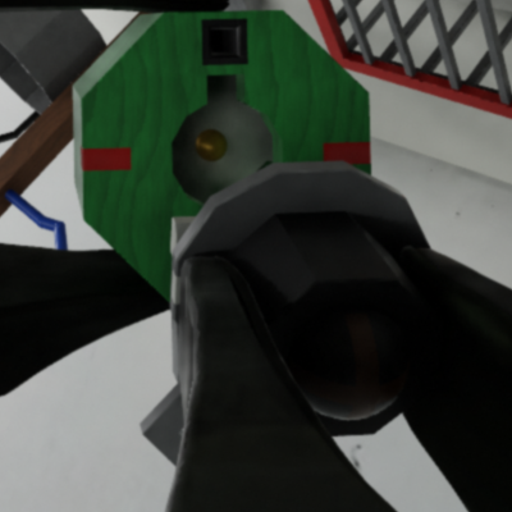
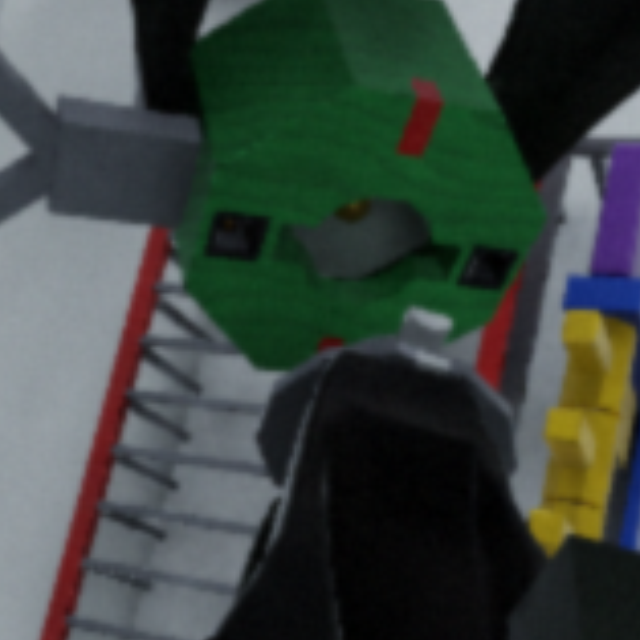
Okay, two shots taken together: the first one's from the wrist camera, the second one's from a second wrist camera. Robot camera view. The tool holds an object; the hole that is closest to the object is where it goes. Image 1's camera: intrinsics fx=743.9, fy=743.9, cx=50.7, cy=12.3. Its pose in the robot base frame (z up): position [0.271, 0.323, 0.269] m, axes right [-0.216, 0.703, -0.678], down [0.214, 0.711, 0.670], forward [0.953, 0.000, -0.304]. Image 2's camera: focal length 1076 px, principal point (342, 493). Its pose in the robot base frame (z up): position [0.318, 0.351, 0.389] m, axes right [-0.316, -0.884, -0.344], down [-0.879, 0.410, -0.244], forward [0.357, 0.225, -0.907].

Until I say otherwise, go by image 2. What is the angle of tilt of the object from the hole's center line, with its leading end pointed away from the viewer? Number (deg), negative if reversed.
9.0

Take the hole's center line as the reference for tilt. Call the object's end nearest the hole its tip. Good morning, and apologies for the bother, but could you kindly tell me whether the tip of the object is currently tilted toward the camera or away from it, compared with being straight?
Away

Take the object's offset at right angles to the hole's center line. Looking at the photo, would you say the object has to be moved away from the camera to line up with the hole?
Yes

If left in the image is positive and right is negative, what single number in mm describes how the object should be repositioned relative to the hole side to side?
-3.2 mm

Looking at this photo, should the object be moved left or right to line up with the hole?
It should be moved right.

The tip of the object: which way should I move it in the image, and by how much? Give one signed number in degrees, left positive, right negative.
16.1°

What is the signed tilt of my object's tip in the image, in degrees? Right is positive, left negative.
16.1°

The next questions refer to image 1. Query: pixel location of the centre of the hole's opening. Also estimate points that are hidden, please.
(226, 156)

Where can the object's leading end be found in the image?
(268, 226)

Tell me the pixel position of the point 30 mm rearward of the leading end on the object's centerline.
(340, 351)

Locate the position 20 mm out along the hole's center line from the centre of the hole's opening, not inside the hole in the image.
(252, 174)

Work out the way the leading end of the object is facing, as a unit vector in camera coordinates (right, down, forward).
[-0.05, -0.29, 0.95]

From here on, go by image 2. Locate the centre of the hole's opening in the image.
(367, 252)

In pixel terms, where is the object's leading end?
(393, 384)

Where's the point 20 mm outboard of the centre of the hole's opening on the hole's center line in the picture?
(392, 324)

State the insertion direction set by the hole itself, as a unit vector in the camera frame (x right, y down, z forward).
[-0.21, -0.78, 0.59]

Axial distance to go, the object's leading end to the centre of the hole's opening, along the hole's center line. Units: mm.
38.2 mm

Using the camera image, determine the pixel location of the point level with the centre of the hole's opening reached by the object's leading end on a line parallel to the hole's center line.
(344, 237)

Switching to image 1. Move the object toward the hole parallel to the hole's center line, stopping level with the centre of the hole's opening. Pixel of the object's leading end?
(215, 182)
